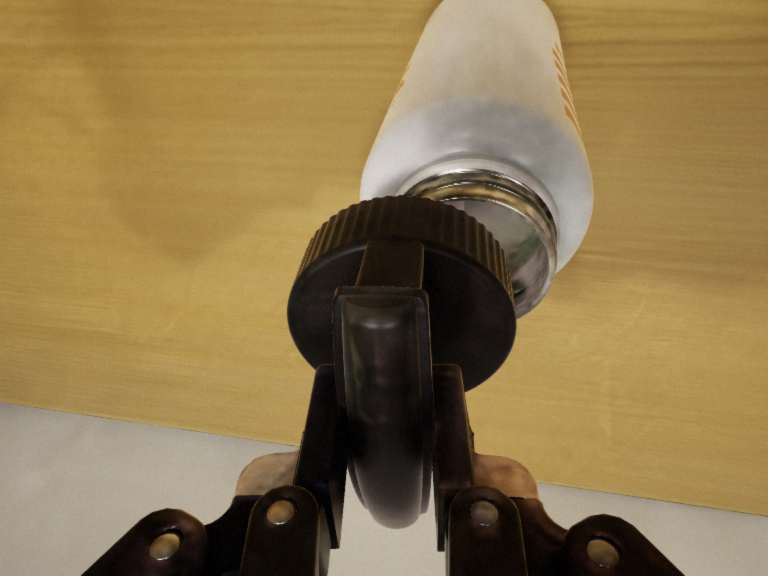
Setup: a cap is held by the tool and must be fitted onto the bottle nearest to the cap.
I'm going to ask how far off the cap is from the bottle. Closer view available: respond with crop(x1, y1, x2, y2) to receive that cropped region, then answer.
crop(230, 136, 670, 576)
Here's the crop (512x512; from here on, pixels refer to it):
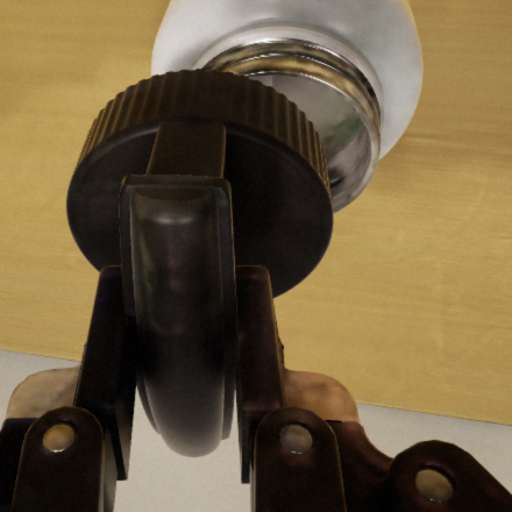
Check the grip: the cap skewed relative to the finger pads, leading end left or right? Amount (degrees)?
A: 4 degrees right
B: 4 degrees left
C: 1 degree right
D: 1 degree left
A
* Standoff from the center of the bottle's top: 13 mm
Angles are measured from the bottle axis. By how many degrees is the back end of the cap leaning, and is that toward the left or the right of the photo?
5°, toward the right.
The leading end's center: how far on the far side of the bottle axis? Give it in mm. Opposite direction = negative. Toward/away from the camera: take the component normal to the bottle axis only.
0
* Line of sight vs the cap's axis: 40 degrees
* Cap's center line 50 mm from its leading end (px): (187, 318)
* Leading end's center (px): (203, 172)
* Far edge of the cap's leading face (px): (193, 253)
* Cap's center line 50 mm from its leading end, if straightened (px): (168, 316)
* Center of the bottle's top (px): (274, 155)
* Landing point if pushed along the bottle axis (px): (209, 144)
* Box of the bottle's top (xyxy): [178, 69, 377, 226]
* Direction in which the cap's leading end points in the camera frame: [0.10, -0.65, 0.76]
